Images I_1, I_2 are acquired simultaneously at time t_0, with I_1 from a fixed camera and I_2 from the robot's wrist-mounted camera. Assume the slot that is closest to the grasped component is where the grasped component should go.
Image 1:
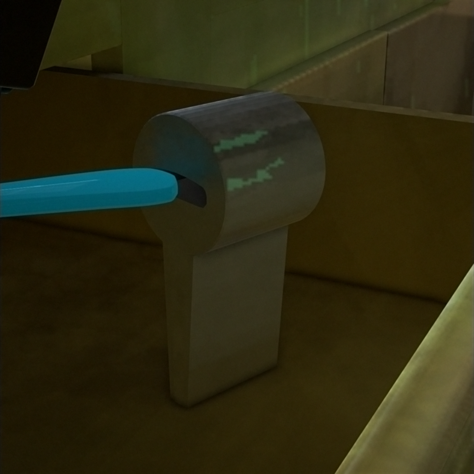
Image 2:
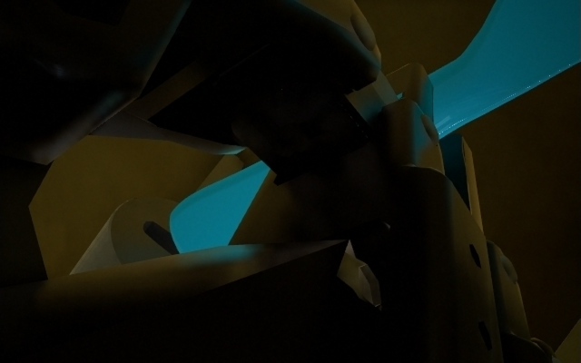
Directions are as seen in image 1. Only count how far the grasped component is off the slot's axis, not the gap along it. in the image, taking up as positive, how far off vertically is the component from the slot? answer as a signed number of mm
+1.4 mm
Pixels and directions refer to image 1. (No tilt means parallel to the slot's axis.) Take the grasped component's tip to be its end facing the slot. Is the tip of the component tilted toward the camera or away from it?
toward
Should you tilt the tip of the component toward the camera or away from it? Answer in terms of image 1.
away
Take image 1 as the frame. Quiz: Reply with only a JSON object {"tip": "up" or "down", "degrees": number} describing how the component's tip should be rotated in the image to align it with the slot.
{"tip": "up", "degrees": 9}
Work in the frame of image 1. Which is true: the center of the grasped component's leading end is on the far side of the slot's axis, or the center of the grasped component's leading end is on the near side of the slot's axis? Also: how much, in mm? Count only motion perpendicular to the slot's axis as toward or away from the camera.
near side, 1.2 mm
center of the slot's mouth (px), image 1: (176, 185)
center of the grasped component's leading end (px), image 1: (173, 181)
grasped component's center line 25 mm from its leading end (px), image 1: (98, 188)
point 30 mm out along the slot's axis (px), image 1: (99, 206)
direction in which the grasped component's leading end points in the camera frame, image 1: [0.90, -0.11, 0.42]
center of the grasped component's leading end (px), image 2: (183, 250)
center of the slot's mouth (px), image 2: (183, 252)
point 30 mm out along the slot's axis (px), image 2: (240, 183)
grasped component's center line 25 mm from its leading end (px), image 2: (249, 213)
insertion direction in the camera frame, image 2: [-0.61, 0.69, 0.38]
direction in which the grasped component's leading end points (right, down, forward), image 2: [-0.82, 0.47, 0.34]
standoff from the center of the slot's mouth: 1.7 mm
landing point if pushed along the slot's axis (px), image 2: (180, 254)
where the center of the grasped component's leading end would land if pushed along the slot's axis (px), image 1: (177, 180)
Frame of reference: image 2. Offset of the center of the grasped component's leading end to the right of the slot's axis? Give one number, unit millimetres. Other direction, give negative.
-0.4
